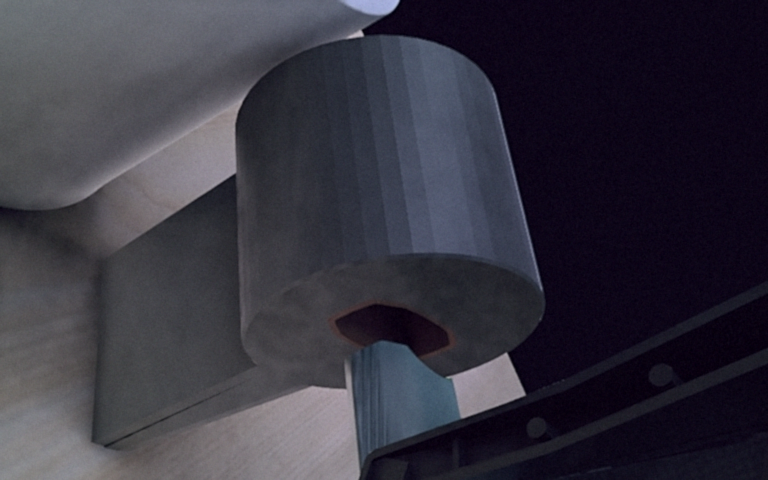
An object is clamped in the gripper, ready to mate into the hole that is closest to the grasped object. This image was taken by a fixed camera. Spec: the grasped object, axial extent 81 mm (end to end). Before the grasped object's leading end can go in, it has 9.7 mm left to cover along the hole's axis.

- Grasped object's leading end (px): x=401, y=375
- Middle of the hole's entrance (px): x=395, y=333
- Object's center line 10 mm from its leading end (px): x=409, y=426
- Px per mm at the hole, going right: 5.4
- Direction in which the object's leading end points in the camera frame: [-0.12, -0.75, 0.65]
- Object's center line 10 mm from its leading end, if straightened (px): x=409, y=430
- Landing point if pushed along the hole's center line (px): x=395, y=326
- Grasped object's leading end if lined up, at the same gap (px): x=401, y=382

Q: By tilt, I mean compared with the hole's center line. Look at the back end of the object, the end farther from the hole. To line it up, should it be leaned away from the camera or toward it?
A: Away

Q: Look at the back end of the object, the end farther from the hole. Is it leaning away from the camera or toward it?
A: Toward it

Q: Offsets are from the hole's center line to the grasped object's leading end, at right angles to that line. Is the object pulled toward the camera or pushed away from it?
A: pulled

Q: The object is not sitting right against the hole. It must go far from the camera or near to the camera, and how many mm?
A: Far from the camera, by 3.0 mm.
